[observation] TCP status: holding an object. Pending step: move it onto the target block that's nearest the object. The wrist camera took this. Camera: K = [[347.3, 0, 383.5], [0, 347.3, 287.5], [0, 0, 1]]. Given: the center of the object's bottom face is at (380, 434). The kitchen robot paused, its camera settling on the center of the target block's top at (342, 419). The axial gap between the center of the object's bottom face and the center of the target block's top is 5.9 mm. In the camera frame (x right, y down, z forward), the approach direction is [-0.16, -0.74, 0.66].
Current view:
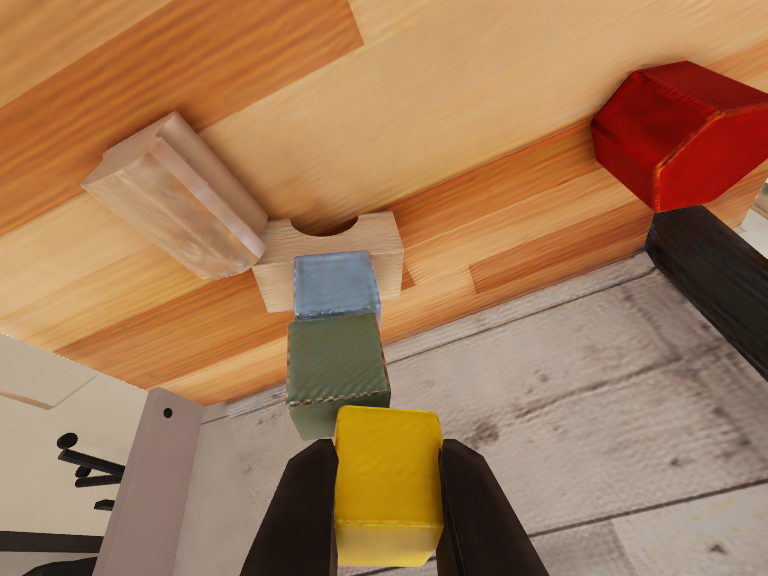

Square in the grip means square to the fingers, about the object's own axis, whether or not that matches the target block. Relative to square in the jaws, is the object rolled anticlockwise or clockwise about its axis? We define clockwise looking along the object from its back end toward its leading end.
Clockwise
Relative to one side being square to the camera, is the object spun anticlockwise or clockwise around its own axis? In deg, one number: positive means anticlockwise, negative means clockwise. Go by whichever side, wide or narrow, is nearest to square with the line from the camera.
-11
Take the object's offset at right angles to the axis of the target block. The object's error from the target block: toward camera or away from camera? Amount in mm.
Away from camera, 1.5 mm.
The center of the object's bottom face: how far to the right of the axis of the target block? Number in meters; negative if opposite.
0.0111
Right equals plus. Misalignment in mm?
11.1 mm
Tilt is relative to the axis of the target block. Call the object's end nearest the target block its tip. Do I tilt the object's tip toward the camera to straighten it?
Yes.
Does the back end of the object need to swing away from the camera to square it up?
Yes
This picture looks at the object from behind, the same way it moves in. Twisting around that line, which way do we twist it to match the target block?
Counterclockwise.
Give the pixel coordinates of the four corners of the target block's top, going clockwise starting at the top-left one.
(284, 406), (392, 390), (388, 429), (300, 442)
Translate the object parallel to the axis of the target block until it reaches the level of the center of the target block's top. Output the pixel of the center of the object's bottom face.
(378, 415)
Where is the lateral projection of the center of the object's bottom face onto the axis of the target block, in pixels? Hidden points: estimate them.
(344, 438)
